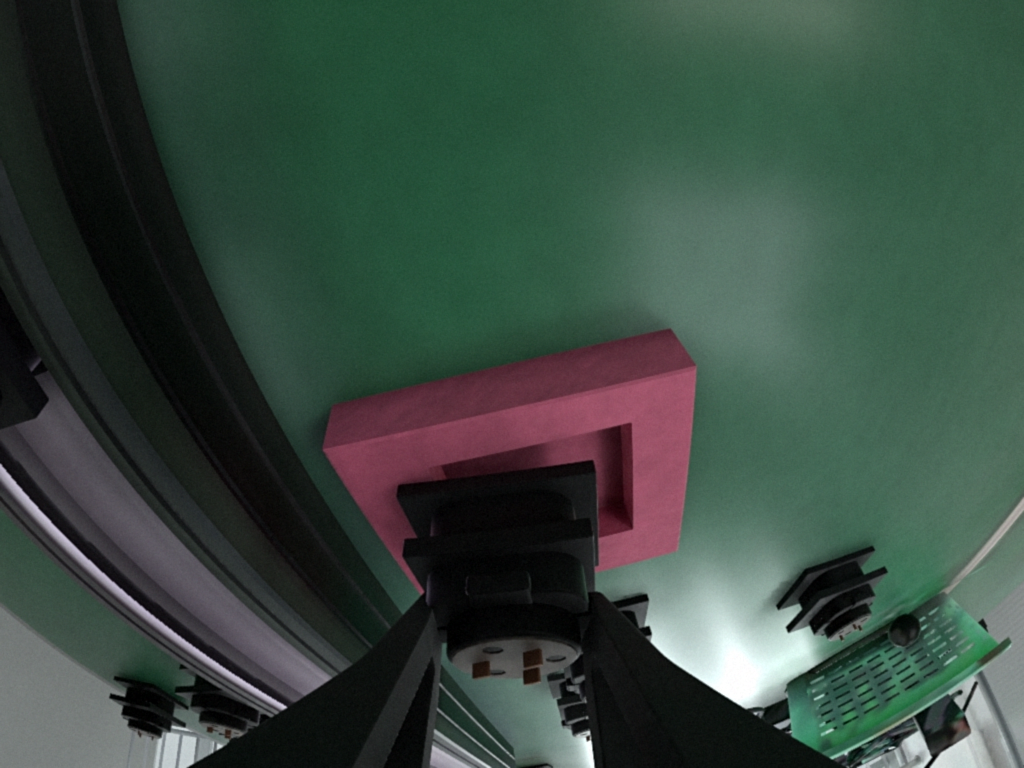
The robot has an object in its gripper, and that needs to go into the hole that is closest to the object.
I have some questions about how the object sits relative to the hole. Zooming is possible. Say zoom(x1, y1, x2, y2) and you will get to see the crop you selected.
zoom(230, 308, 690, 768)
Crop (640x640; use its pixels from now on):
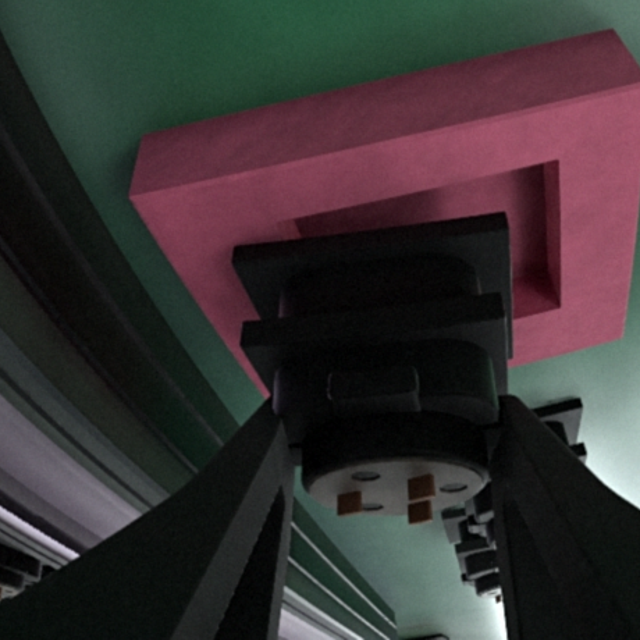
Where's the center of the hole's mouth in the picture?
(436, 272)
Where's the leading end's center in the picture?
(386, 302)
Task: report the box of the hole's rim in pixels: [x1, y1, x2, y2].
[275, 158, 561, 356]
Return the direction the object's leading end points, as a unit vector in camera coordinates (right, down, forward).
[-0.05, -0.63, 0.78]
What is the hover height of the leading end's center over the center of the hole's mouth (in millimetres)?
2.7
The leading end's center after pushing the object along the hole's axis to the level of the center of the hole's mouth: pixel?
(384, 290)
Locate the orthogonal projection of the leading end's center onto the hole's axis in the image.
(438, 284)
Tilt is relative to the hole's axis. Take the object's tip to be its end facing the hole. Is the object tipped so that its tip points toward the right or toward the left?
Its tip points toward the right.
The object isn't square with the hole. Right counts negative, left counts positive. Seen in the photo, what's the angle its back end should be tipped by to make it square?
-4°
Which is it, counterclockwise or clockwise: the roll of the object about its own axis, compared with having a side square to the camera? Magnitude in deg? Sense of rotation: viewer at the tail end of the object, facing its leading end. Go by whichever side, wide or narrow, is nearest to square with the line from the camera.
7 degrees counterclockwise
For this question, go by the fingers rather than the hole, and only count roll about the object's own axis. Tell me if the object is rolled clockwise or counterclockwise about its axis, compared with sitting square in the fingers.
Counterclockwise
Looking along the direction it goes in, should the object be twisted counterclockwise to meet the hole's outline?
Yes.
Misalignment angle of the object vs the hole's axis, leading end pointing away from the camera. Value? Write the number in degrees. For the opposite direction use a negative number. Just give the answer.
0
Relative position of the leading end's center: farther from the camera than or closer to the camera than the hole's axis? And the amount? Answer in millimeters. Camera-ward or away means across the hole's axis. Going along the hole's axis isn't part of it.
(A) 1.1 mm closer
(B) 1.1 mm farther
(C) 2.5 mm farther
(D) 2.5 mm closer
C
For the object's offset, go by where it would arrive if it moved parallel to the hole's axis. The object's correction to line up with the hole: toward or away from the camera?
Toward
